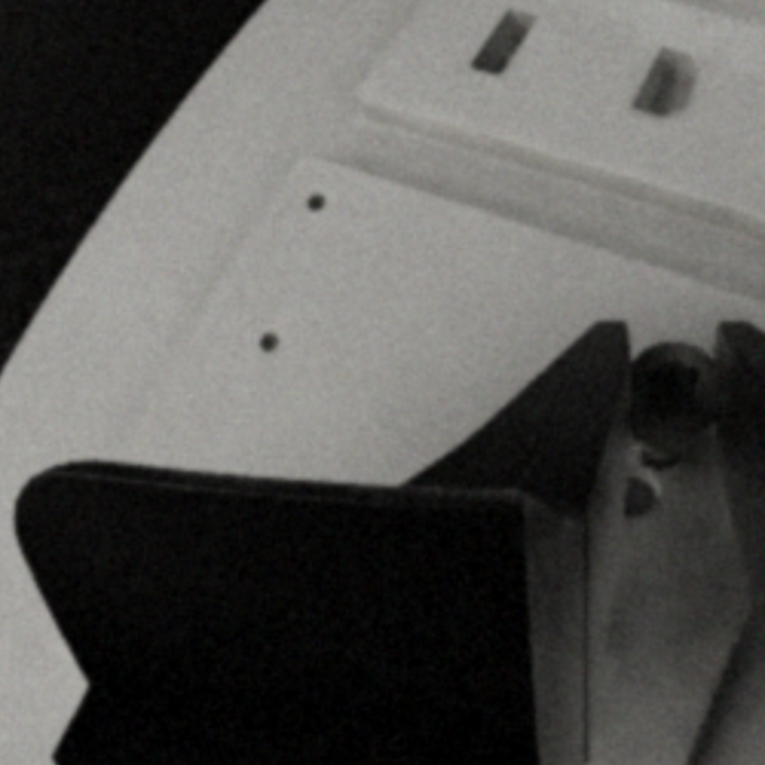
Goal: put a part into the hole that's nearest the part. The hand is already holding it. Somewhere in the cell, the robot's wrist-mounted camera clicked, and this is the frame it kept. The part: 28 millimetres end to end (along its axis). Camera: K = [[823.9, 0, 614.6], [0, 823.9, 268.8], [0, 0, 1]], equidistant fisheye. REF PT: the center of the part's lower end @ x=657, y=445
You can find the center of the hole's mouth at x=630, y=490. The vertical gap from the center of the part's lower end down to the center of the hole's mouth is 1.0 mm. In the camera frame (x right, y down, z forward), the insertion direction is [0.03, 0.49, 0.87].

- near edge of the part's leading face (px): x=657, y=471
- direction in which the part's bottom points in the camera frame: [-0.03, 0.46, 0.89]
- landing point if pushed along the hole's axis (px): x=657, y=447
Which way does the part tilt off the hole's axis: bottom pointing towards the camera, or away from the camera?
away
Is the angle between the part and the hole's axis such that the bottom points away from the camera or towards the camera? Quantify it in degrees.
away, 2°
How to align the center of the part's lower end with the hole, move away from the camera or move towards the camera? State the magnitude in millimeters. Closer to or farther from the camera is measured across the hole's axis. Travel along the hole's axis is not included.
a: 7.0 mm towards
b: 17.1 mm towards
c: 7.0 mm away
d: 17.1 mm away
a
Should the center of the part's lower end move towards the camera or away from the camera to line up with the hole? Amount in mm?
towards, 7.0 mm
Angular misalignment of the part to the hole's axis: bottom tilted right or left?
left
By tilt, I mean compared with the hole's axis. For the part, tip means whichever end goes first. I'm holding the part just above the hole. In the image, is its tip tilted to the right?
No
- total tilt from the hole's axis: 4°
